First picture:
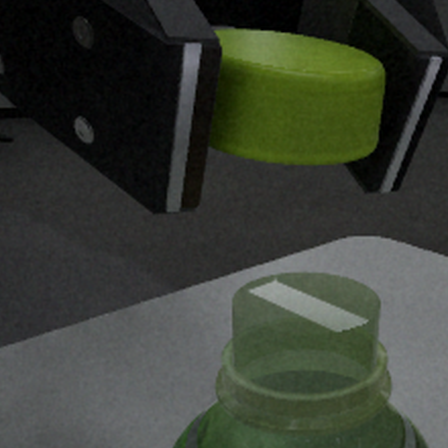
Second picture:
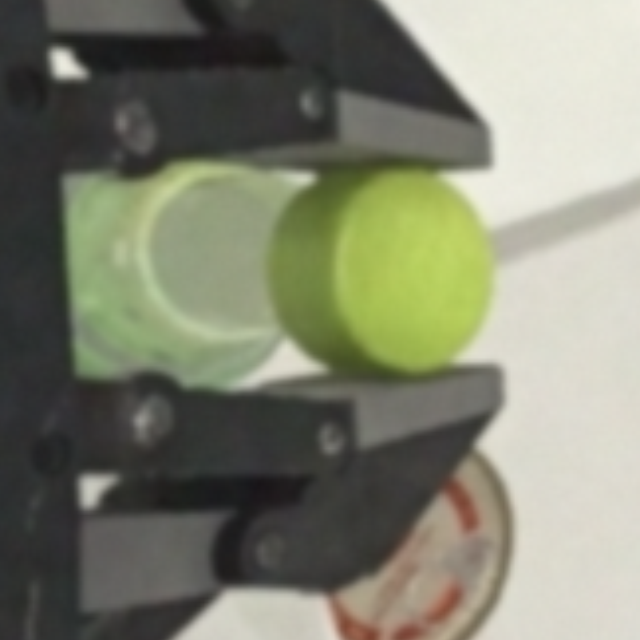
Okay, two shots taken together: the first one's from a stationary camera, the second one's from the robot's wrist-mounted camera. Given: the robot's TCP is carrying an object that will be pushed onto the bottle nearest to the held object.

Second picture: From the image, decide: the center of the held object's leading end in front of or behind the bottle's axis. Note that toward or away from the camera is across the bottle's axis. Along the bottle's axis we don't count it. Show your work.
The second picture: leading end at [360, 272], bottle at [267, 250]
The first picture: leading end at [282, 129], bottle at [307, 299]
Let g be the gap along the axis, d the offset away from the second picture's camera, and s the offset downward in the second picture
s ≈ 4.2 mm
In the second picture it looks 11.4 mm out along the axis: 0.46 g + 0.89 d - 0.02 s = 11.4
In the first picture it looks 26.5 mm out along the axis: 0.91 g - 0.36 d - 0.21 s = 26.5
Solving: g = 29.2 mm, d = -2.2 mm
Final answer: in front
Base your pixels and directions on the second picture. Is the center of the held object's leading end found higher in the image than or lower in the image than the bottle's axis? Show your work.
Leading end at [360, 272], bottle at [267, 250]
Gap along the axis ≈ 29.3 mm
Pushed straight on, it lands at [257, 277]
Its miss has a component of 26.3 px toward the bottom of the picture
Scale that way ≈ 6.2 px/mm
Offset = 26.3 / 6.2 = 4.2 mm
Final answer: lower
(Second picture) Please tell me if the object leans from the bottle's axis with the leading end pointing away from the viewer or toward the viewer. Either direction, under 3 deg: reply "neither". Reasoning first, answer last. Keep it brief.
If it were straight, the object would be seen about 31° from end-on
It's seen about 41° from end-on
Its back end leans 41 - 31 = 10° away from the viewer, so its leading end points toward the viewer
Final answer: toward
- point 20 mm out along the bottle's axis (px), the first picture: [310, 187]
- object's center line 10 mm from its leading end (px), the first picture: [287, 64]
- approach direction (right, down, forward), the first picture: [-0.07, 0.94, 0.33]
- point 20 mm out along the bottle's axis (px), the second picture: [336, 245]
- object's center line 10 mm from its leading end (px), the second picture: [411, 270]
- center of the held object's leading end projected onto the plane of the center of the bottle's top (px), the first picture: [280, 300]
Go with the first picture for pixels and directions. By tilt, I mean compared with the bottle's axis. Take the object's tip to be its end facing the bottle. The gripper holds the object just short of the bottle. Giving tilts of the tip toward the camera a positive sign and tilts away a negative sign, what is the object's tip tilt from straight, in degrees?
-9°
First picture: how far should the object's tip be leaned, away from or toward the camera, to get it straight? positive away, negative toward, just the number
-9°
